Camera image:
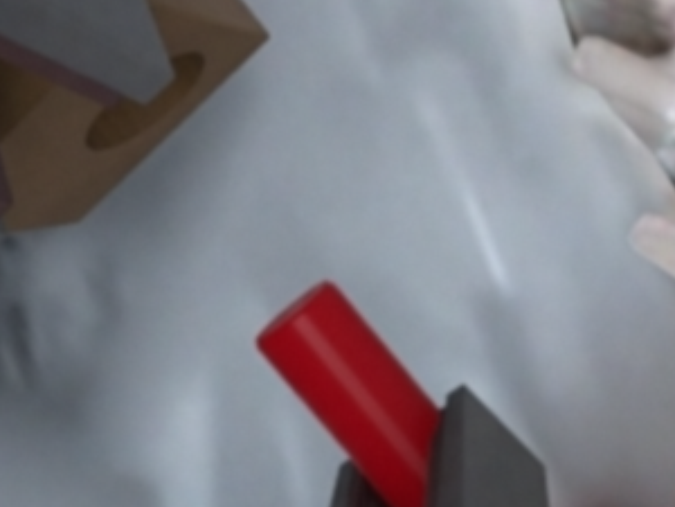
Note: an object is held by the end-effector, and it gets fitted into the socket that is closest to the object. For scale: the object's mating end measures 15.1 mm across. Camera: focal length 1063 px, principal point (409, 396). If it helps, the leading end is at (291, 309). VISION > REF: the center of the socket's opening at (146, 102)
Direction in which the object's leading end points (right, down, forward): [-0.62, -0.75, -0.24]
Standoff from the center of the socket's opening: 33.2 mm
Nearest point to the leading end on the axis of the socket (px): (300, 295)
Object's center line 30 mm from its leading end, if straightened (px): (419, 469)
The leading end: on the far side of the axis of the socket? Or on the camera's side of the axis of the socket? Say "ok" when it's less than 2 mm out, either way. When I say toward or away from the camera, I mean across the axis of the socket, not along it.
Far side
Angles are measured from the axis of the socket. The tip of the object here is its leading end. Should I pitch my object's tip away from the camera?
Yes.
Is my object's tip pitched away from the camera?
No.
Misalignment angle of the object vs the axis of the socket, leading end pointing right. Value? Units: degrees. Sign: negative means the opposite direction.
-1
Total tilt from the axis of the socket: 11°
